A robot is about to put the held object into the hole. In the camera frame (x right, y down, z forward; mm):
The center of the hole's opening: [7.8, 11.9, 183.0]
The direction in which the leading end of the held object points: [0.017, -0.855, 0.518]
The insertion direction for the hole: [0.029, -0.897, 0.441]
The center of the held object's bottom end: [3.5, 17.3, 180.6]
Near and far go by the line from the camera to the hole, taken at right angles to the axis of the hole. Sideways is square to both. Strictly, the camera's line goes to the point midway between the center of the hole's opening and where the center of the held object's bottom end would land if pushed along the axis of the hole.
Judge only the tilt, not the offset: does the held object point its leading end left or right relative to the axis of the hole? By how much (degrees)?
1 deg left
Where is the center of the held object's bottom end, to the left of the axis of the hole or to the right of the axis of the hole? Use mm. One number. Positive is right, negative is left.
-4.1
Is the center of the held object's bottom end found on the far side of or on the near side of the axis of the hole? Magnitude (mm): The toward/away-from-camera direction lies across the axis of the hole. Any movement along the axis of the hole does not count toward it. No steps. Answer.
0.1 mm to the far side
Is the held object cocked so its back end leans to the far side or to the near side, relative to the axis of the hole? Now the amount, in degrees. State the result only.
5 deg to the near side
